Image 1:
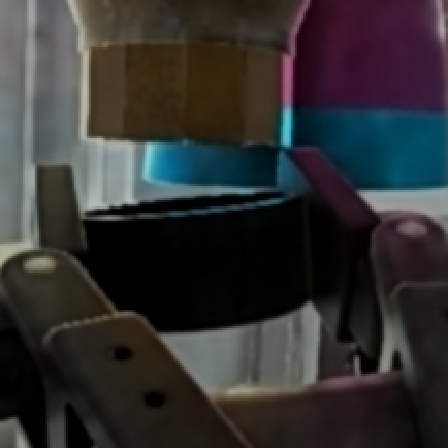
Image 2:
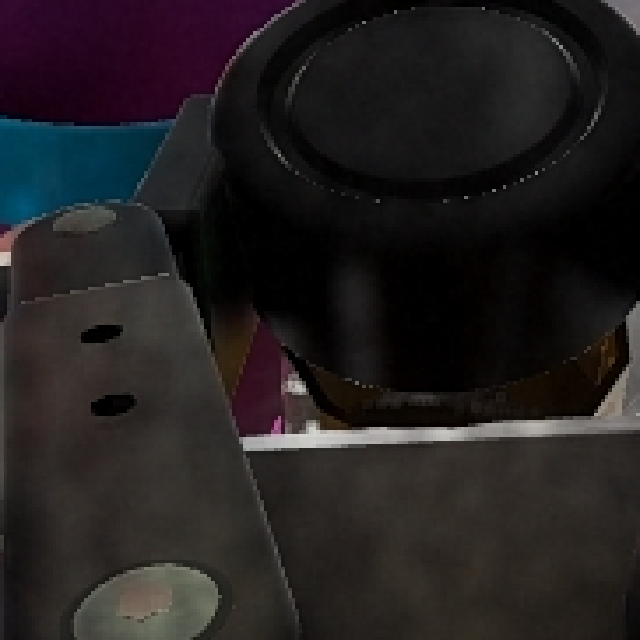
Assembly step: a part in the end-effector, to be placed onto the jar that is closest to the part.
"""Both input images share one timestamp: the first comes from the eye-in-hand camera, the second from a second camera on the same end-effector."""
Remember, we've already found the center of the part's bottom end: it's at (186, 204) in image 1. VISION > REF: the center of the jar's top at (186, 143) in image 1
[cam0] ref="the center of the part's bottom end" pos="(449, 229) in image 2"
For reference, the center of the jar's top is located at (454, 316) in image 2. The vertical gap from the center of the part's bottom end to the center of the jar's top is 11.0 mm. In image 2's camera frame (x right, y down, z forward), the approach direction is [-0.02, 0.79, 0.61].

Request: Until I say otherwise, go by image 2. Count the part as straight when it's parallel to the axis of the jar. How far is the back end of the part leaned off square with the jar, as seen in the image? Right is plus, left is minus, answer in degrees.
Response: -7°

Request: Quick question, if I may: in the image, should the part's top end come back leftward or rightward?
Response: It should come back 7° rightward.

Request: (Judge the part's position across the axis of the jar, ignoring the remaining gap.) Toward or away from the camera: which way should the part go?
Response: Toward the camera

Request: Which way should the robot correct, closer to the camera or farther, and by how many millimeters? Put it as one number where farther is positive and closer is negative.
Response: -1.9 mm

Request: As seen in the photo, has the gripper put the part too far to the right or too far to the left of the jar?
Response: It has put it too far to the left.

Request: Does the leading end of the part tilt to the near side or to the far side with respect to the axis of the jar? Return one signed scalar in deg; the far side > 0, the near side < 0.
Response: 2

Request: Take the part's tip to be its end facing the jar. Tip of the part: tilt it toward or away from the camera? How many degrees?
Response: Toward, 2°
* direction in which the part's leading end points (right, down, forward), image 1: [-0.09, -0.99, 0.04]
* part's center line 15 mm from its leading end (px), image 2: (436, 121)
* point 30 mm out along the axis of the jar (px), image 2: (467, 97)
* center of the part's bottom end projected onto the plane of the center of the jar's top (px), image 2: (445, 303)
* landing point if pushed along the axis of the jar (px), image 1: (188, 143)
